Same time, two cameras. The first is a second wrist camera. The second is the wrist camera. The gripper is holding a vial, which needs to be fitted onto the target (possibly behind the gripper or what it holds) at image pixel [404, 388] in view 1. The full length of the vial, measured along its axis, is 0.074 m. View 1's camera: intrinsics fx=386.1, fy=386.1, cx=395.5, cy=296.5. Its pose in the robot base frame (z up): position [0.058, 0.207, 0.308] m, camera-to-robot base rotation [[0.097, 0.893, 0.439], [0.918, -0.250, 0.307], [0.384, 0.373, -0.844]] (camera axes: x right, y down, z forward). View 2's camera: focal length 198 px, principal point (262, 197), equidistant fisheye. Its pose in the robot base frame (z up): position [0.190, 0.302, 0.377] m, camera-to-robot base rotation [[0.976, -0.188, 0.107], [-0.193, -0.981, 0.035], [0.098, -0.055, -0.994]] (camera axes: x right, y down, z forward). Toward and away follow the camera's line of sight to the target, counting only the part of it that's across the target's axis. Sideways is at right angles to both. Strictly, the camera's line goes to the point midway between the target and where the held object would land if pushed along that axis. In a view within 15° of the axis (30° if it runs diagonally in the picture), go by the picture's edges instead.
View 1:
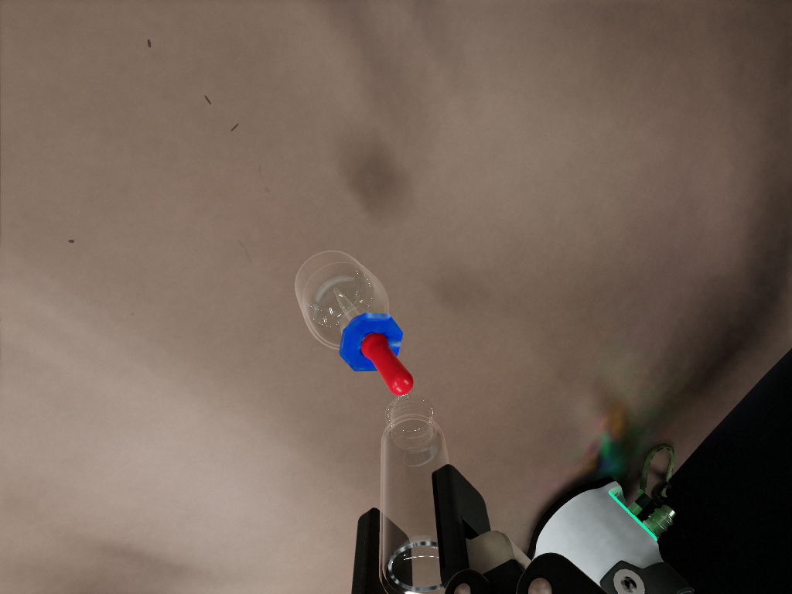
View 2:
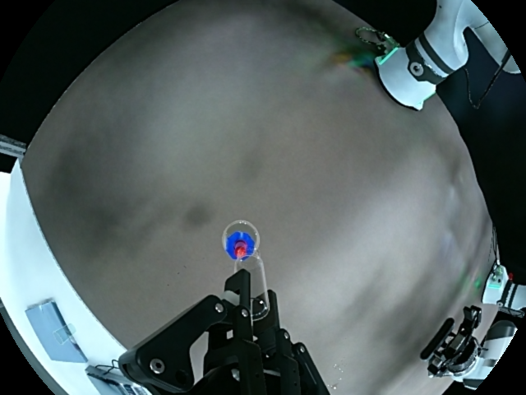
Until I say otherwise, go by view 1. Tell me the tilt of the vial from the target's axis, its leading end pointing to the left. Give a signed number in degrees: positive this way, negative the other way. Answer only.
-17.6
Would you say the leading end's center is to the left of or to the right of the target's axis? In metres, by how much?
Left, 0.0044 m
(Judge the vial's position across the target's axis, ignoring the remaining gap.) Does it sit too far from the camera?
Yes.
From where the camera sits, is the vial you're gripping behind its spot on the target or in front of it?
Behind
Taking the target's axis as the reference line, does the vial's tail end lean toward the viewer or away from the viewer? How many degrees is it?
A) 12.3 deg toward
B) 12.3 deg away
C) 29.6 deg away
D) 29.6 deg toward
A
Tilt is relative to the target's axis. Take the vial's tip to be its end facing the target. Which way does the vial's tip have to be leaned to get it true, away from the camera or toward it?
Toward
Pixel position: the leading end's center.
(410, 413)
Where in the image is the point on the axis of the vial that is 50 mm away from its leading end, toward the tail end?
(418, 507)
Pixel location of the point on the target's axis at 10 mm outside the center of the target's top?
(413, 401)
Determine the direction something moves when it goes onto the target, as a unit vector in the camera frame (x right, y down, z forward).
[-0.38, -0.37, 0.84]
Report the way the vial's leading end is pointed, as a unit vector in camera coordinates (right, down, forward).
[-0.02, -0.37, 0.93]
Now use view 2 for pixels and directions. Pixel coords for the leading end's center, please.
(248, 254)
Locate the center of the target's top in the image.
(240, 253)
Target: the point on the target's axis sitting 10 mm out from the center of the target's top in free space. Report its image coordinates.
(239, 255)
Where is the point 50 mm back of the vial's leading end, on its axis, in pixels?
(250, 288)
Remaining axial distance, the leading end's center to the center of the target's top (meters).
0.0073 m
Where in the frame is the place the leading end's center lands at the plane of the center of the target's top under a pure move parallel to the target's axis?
(248, 252)
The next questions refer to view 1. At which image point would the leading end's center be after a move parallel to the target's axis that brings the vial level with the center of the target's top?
(404, 403)
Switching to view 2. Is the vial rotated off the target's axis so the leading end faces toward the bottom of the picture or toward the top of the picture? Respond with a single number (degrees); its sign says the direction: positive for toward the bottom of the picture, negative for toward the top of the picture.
-21.3
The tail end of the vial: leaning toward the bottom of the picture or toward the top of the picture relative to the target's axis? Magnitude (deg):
Down, 21.3 deg
